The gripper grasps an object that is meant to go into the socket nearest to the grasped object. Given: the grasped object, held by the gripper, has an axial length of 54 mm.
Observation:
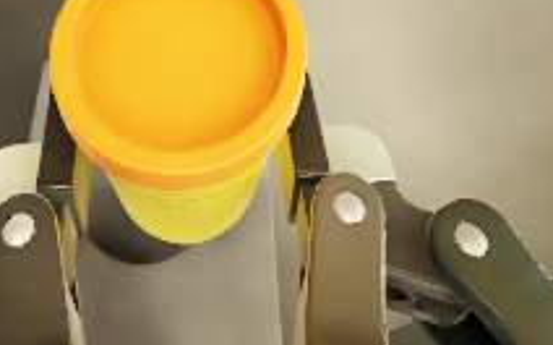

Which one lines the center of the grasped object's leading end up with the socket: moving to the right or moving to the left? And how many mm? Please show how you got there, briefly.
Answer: Leading end at (186, 158), socket at (146, 171)
Gap along the axis ≈ 18.8 mm
Pushed straight in, it lands at (187, 182)
Its miss has a component of 39.6 px to the right
Scale that way ≈ 3.67 px/mm
Offset = 39.6 / 3.67 = 10.8 mm
Final answer: 10.8 mm left
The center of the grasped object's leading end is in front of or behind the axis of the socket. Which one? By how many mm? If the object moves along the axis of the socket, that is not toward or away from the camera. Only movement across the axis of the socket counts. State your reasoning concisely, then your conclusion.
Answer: Leading end at (186, 158), socket at (146, 171)
Gap along the axis ≈ 18.8 mm
Pushed straight in, it lands at (187, 182)
Its miss has a component of 17.9 px toward the viewer
Scale that way ≈ 3.9 px/mm
Offset = 17.9 / 3.9 = 4.6 mm
Final answer: 4.6 mm in front
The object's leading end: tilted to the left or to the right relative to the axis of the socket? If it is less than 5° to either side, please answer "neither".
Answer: neither
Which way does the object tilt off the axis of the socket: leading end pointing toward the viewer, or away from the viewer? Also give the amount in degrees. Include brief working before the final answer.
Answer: Leading end at (186, 158)
50 mm back along its center line: (179, 46)
If it were straight, that would be at (182, 66)
The difference has a component of 20.5 px away from the viewer
At about 4.83 px/mm, that's 20.5 / 4.83 = 4.2 mm
Its rear end leans asin(4.2 / 50) = 5° that way, so its leading end points toward the viewer
Final answer: 5° toward
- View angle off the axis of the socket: 18°
